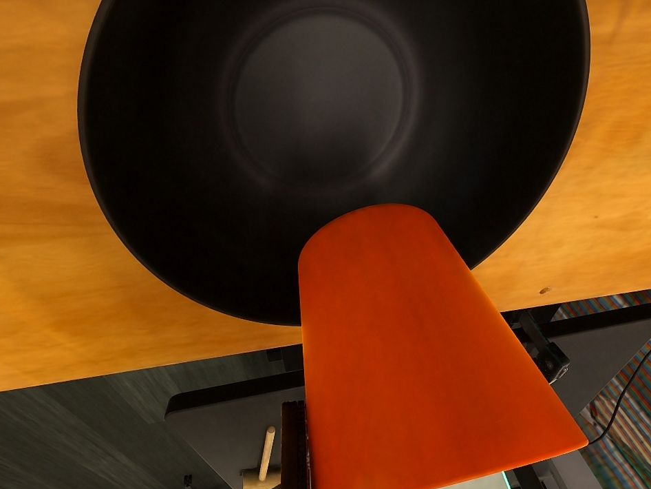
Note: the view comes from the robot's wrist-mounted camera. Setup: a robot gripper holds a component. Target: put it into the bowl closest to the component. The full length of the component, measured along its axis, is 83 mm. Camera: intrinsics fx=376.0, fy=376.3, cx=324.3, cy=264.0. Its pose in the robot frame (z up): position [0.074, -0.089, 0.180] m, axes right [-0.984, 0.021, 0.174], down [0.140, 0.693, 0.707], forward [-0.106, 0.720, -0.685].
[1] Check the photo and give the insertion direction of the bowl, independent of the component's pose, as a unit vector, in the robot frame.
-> [0.00, 0.00, -1.00]
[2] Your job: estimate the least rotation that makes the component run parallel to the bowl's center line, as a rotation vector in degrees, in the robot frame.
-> [12, 3, 0]
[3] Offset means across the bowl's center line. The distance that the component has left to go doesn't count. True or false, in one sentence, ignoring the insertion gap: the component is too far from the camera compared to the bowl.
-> True, it is too far from the camera.
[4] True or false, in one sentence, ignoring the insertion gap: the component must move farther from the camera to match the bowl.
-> False, it must not move farther from the camera.
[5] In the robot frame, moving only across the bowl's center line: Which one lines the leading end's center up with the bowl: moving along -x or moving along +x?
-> +x
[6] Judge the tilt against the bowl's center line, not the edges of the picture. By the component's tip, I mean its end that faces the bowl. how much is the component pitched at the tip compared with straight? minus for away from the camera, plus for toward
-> +12.6°
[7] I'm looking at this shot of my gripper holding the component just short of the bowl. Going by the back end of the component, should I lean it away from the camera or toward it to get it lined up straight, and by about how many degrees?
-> Toward the camera, 12.6°
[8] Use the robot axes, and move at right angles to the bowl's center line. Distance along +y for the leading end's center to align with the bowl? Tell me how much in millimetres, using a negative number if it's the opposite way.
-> -24.9
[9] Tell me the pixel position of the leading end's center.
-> (365, 246)
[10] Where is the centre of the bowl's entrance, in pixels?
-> (349, 187)
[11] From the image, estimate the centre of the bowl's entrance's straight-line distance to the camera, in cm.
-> 14.0 cm
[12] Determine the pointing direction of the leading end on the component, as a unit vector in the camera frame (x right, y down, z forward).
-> [-0.22, -0.83, 0.51]
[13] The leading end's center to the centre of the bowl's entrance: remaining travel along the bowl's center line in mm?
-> 6.3 mm
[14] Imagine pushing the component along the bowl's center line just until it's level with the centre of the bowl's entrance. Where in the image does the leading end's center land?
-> (362, 236)
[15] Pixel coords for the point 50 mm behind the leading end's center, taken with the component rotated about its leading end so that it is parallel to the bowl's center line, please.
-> (405, 355)
